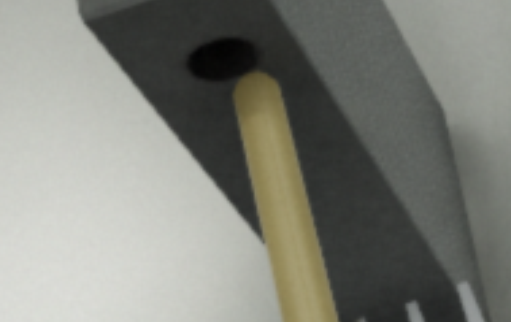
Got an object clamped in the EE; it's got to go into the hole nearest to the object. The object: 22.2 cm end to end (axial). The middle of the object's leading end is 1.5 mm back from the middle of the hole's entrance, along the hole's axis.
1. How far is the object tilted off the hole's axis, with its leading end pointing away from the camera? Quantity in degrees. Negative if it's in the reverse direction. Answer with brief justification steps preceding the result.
Leading end at (253, 80)
10 mm back along its center line: (277, 181)
If it were straight, that would be at (273, 184)
The difference has a component of 2.0 px towards the camera
At about 5.92 px/mm, that's 2.0 / 5.92 = 0.3 mm
Its back end leans asin(0.3 / 10) = 2° that way, so its leading end points away from the camera
Answer: 2

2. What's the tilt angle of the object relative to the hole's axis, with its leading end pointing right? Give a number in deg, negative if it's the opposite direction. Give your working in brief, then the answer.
Leading end at (253, 80)
10 mm back along its center line: (277, 181)
If it were straight, that would be at (273, 184)
The difference has a component of 3.9 px right
At about 11.98 px/mm, that's 3.9 / 11.98 = 0.3 mm
Its back end leans asin(0.3 / 10) = 2° that way, so its leading end points left
Answer: -2

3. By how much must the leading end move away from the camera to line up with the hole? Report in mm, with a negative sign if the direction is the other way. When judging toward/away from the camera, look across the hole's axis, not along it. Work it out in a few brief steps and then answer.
Leading end at (253, 80), hole at (223, 59)
Gap along the axis ≈ 1.5 mm
Pushed straight in, it lands at (250, 65)
Its miss has a component of 10.2 px away from the camera
Scale that way ≈ 6.47 px/mm
Offset = 10.2 / 6.47 = 1.6 mm
Answer: -1.6
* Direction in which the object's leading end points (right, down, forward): [-0.22, -0.92, 0.33]
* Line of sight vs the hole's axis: 58°
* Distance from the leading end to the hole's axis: 2.7 mm
